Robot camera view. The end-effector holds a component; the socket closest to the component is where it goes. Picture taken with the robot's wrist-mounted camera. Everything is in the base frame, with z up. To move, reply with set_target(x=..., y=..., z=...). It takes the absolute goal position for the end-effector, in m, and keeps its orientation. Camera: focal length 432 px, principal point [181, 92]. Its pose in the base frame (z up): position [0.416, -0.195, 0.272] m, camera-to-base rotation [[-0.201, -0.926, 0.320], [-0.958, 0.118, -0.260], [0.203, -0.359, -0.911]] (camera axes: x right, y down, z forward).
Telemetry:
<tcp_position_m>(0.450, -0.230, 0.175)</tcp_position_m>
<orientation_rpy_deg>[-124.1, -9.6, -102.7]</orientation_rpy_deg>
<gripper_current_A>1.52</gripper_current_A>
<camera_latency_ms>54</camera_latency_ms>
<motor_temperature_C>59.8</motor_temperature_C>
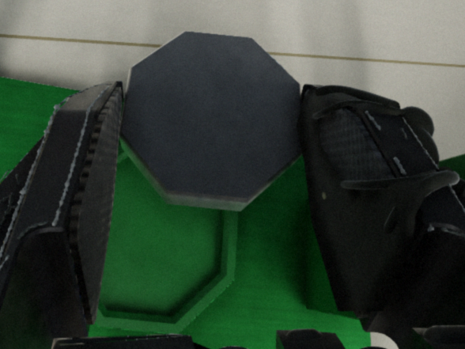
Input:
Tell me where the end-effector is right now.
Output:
(0.450, -0.230, 0.175)

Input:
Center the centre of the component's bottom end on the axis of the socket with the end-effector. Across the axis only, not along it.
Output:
set_target(x=0.428, y=-0.214, z=0.175)

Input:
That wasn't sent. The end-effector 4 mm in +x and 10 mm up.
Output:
set_target(x=0.454, y=-0.230, z=0.185)

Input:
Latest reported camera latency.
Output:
54 ms
